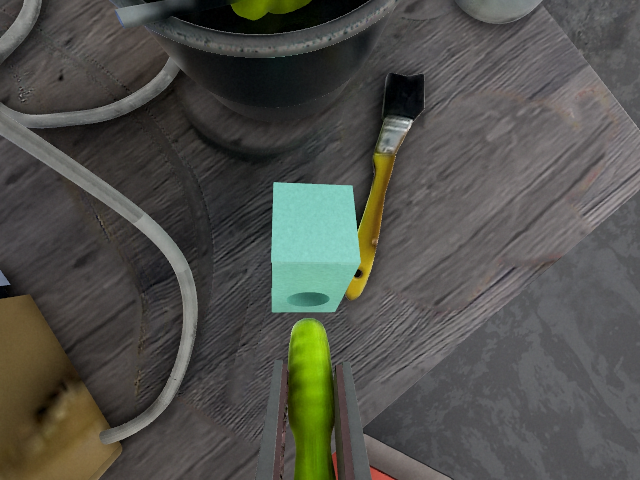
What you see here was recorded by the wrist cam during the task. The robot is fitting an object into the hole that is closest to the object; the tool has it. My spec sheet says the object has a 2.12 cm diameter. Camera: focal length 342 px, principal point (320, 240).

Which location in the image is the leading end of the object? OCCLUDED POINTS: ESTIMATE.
(307, 322)
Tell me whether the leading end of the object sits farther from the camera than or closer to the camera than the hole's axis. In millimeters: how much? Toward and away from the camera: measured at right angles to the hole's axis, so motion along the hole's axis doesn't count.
3.0 mm farther
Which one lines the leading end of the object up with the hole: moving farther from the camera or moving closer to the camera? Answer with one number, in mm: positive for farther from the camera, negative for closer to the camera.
-3.0
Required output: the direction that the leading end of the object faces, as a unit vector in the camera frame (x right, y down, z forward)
[-0.06, -0.72, 0.69]
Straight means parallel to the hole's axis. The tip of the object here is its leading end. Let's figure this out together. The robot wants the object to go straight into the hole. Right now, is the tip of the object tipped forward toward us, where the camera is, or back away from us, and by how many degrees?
Back away from us, 15 degrees.
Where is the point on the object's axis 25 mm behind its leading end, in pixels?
(310, 369)
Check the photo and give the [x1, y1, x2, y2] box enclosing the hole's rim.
[286, 292, 329, 306]
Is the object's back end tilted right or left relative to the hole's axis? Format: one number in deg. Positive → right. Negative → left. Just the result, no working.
1
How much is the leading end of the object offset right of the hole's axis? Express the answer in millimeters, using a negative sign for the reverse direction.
-0.4
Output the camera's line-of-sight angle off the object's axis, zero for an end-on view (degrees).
60
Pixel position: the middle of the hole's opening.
(308, 299)
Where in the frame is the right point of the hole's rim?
(329, 299)
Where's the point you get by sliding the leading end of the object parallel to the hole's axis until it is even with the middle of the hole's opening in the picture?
(307, 301)
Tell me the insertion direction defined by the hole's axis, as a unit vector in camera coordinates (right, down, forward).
[-0.04, -0.88, 0.48]
